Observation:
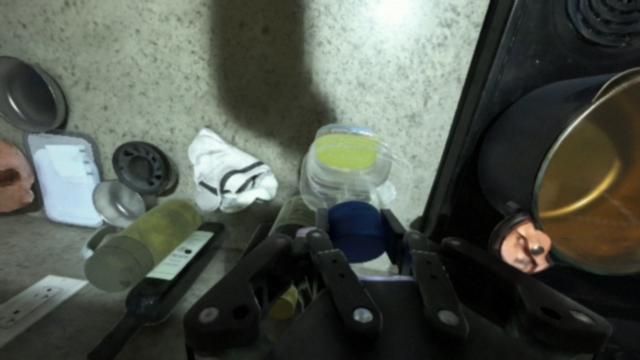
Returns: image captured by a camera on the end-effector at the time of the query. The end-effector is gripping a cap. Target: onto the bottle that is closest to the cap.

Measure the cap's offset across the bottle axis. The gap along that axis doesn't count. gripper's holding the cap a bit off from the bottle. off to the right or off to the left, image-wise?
to the left

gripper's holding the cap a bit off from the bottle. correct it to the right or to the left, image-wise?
to the right

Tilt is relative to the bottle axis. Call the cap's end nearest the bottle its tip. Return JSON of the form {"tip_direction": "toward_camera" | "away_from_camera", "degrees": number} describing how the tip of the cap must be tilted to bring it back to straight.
{"tip_direction": "away_from_camera", "degrees": 26}

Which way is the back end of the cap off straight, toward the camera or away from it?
Away from the camera, by 26°.

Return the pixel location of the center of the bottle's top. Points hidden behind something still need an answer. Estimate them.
(361, 211)

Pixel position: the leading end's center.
(351, 217)

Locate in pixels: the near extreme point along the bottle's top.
(358, 189)

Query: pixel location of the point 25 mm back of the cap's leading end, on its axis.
(354, 248)

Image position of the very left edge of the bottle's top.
(338, 214)

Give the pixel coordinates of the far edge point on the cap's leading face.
(354, 232)

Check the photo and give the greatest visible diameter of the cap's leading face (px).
57 px

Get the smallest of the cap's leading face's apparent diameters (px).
32 px

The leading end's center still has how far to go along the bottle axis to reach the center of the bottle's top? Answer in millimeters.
10.3 mm

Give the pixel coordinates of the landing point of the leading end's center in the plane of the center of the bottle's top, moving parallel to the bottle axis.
(350, 211)

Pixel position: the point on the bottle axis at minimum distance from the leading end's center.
(363, 217)

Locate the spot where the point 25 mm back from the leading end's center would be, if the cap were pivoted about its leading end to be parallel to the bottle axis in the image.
(353, 236)
